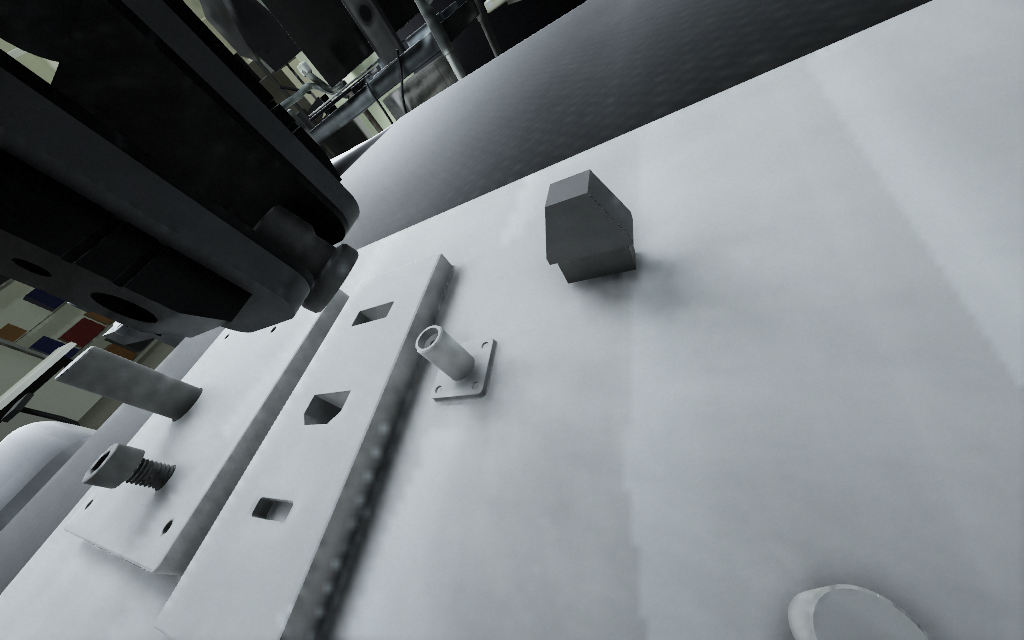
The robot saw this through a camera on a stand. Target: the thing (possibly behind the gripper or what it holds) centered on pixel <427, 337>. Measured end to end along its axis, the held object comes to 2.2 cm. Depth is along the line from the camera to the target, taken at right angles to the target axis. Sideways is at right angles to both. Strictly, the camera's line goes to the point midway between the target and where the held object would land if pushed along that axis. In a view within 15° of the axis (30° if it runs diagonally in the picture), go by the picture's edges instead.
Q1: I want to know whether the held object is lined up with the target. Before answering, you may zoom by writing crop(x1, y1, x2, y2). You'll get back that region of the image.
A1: crop(230, 160, 490, 420)
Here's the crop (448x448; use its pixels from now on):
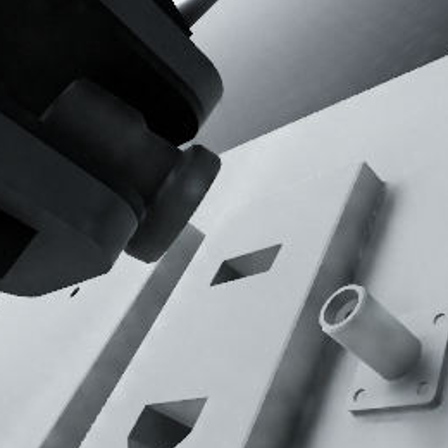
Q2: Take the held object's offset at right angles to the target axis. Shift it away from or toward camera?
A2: Toward
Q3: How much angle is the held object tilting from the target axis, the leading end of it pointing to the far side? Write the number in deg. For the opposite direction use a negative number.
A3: -12
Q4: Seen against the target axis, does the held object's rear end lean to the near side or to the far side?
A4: Far side
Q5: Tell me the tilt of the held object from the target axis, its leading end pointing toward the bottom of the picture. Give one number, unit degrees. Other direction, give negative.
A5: -11
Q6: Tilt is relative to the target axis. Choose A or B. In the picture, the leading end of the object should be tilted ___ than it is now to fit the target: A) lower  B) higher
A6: A
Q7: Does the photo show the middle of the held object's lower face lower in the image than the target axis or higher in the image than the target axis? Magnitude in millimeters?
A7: Lower, 3.1 mm
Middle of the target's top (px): (341,306)
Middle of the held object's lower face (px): (187,211)
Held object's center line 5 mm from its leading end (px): (143,186)
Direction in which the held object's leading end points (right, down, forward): [0.69, 0.49, 0.53]
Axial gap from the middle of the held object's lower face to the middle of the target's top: 23.7 mm
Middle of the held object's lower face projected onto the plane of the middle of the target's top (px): (323,320)
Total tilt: 16°
